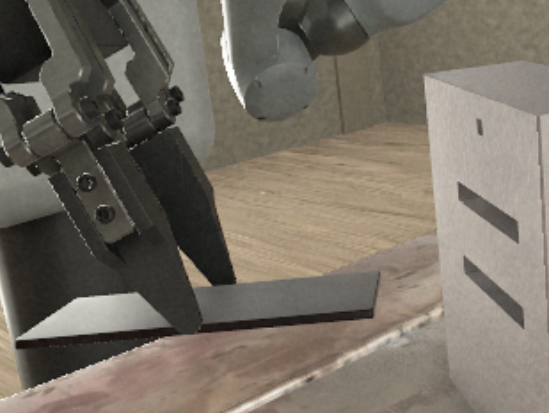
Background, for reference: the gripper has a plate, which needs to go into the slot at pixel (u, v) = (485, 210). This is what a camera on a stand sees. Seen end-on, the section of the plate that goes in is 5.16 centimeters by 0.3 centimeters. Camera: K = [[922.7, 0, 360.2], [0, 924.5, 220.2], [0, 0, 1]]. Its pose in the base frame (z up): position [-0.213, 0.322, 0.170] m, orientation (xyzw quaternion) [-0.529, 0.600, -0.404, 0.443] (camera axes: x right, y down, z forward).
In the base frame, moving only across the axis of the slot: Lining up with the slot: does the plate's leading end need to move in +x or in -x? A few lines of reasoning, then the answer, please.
Move down in the image ≈ -20.1 mm, along [-0.33, -0.06, -0.94]
Move away from the camera ≈ -11.8 mm, along [0.93, 0.16, -0.33]
x: -20.1 × -0.33 + -11.8 × 0.93 = -4.3 mm
Final answer: -x
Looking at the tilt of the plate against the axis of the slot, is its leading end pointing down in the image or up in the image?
down
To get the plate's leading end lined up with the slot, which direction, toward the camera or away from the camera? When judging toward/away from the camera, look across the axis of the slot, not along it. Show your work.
Leading end at (377, 292), slot at (485, 210)
Gap along the axis ≈ 36.8 mm
Pushed straight in, it lands at (485, 273)
Its miss has a component of 11.2 px away from the camera
Scale that way ≈ 0.95 px/mm
Offset = 11.2 / 0.95 = 11.8 mm
Final answer: toward
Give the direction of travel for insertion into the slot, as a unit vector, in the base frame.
[0.17, -0.99, 0.00]
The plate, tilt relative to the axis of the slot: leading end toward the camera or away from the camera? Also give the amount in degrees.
toward, 15 degrees
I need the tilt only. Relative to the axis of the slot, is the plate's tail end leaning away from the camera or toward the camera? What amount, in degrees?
away, 15 degrees
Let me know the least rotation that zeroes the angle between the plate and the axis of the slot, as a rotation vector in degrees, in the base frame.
[1, 0, 15]
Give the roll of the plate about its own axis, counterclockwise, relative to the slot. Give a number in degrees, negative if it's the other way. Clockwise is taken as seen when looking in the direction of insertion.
7
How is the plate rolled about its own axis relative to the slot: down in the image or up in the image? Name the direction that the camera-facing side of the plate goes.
up
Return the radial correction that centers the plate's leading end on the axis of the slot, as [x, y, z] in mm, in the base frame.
[-4.5, -0.8, 22.8]
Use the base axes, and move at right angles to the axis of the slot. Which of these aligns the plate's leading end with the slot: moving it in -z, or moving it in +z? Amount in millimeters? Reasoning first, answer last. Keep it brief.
Move down in the image ≈ -20.1 mm, along [-0.33, -0.06, -0.94]
Move away from the camera ≈ -11.8 mm, along [0.93, 0.16, -0.33]
z: -20.1 × -0.94 + -11.8 × -0.33 = 22.8 mm
Final answer: +z, 22.8 mm
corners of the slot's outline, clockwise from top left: (457, 180), (517, 221), (519, 244), (458, 200)
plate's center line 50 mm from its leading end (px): (225, 306)
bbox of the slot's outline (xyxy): [457, 180, 519, 244]
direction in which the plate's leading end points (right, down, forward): [0.99, -0.10, -0.08]
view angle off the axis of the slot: 72 degrees
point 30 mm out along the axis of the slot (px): (394, 225)
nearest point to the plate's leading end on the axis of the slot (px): (373, 228)
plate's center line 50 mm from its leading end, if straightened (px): (222, 320)
